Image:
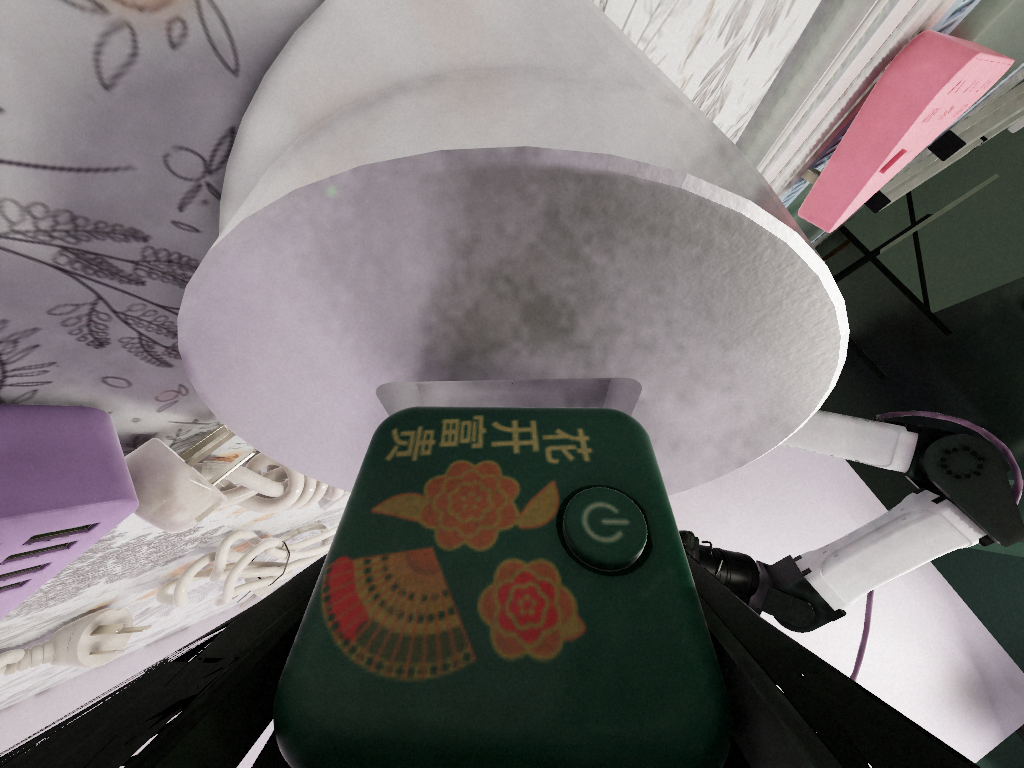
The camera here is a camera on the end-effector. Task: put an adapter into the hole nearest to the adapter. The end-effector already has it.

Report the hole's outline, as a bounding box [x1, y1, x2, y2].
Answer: [368, 376, 647, 481]
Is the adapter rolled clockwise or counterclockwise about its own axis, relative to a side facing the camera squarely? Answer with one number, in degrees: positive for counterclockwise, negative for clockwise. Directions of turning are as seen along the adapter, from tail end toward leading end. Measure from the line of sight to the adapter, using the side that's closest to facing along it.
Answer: 2
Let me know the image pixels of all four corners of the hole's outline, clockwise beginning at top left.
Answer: (368, 382), (647, 376), (603, 479), (429, 481)
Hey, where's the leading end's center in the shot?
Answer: (513, 473)
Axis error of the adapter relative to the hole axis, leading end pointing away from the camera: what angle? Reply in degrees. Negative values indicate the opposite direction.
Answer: 13
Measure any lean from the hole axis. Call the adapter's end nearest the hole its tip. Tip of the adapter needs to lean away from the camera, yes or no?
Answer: No
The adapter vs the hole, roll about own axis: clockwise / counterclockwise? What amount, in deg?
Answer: Clockwise, 1°
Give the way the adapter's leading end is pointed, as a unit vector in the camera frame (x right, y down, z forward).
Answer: [0.03, -0.68, 0.73]
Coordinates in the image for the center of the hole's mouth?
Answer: (512, 441)
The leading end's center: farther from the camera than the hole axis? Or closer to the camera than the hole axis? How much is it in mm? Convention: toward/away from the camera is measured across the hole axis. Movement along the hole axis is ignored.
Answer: Farther, 1.2 mm
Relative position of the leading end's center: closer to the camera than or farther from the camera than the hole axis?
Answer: Farther
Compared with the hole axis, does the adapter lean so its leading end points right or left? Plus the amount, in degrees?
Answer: Right, 1°
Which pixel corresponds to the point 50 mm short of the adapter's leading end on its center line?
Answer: (505, 725)
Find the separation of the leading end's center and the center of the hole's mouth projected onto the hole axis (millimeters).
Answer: 8.7 mm
